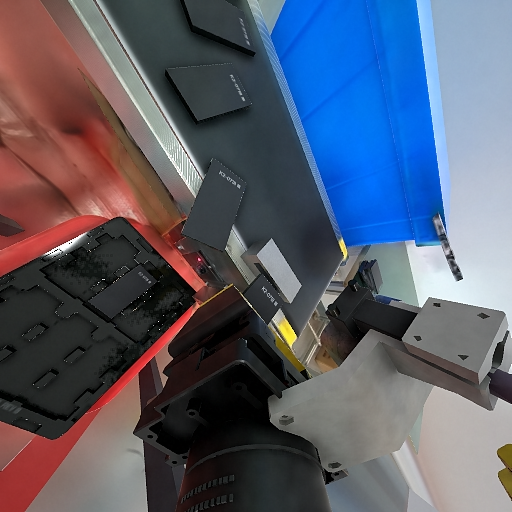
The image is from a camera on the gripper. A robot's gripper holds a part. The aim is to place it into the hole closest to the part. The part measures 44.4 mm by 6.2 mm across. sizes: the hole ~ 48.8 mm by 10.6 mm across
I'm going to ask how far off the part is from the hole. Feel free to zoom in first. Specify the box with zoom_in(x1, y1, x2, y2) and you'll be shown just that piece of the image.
zoom_in(220, 240, 320, 340)
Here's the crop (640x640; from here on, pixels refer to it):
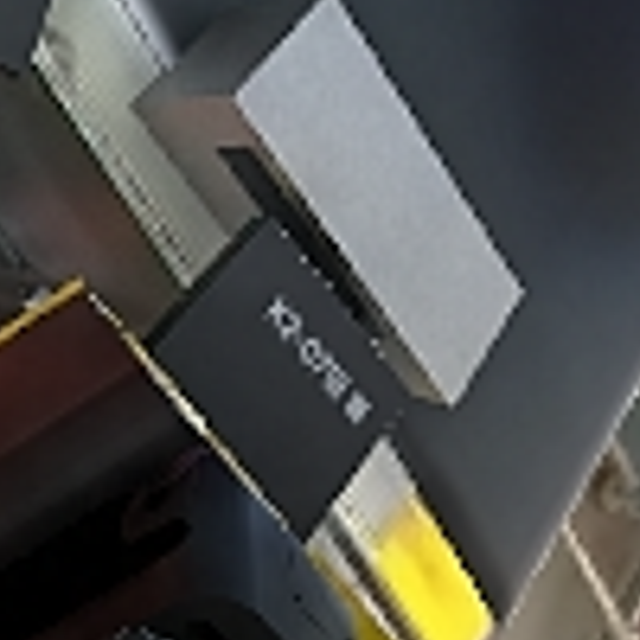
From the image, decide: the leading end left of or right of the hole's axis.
right
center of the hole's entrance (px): [304, 246]
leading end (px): [335, 305]
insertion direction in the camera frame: [0.58, -0.65, 0.49]
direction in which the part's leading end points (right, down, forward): [0.62, -0.64, 0.45]
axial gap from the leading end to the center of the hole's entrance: 5.5 mm
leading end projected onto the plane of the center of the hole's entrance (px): [351, 282]
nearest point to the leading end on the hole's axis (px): [287, 268]
